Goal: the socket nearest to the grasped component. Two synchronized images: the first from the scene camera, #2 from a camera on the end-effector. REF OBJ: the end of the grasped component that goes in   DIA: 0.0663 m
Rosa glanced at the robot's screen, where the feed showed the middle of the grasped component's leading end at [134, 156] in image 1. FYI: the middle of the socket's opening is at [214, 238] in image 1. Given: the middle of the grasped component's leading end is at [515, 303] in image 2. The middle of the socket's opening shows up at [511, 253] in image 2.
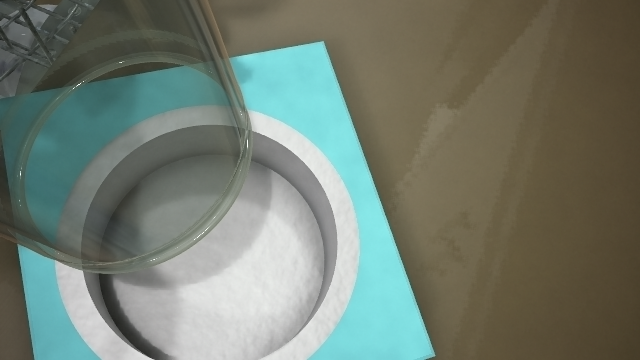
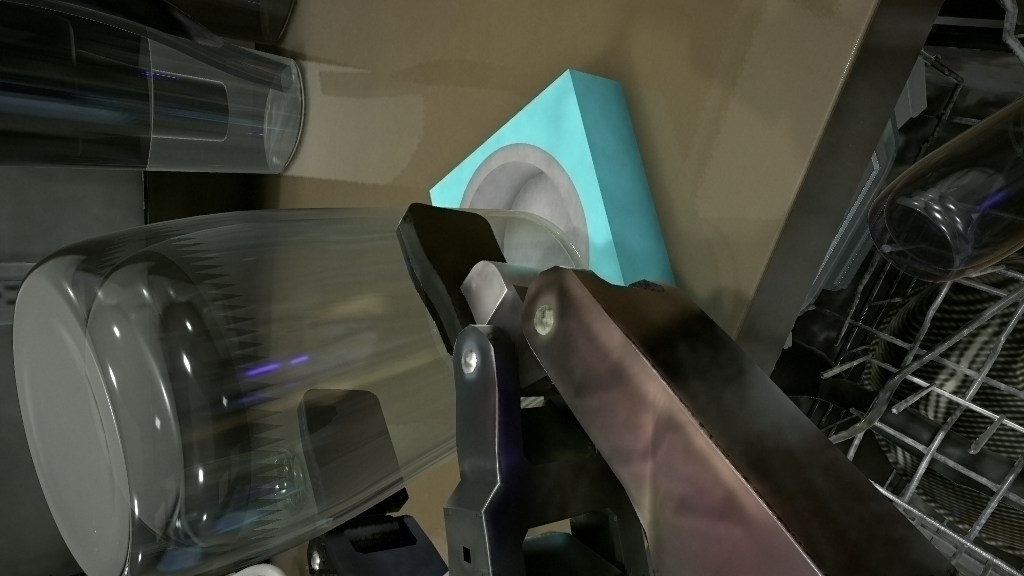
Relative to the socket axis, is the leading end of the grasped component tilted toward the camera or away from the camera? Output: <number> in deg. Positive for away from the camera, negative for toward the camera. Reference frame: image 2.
16
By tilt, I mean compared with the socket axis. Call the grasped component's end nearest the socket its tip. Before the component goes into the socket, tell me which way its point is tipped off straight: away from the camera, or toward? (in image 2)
Away
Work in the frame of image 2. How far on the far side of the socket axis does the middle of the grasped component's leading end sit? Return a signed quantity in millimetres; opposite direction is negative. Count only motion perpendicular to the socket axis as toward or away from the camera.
-20.6
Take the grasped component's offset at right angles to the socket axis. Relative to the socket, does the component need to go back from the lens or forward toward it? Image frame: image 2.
Back from the lens, 20.6 mm.
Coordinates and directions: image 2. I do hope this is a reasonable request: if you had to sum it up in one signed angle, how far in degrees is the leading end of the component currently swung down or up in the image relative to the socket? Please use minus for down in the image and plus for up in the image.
+5°
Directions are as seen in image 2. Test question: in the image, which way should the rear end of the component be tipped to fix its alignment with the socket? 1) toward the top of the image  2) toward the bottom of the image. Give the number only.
1
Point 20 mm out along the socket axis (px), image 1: [212, 217]
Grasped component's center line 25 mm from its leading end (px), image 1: [87, 105]
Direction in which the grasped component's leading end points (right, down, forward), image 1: [0.12, 0.42, 0.90]
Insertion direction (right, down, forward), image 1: [-0.16, 0.35, 0.92]
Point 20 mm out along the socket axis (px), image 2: [468, 254]
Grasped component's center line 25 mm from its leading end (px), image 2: [469, 316]
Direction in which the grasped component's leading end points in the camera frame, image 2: [0.58, -0.14, 0.80]
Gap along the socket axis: 15.5 mm
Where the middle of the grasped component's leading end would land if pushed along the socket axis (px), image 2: [549, 300]
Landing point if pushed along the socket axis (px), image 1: [142, 176]
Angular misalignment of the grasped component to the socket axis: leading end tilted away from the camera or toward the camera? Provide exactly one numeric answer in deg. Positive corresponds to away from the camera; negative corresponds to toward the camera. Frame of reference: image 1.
-9
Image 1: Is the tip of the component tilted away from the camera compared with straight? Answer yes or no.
no
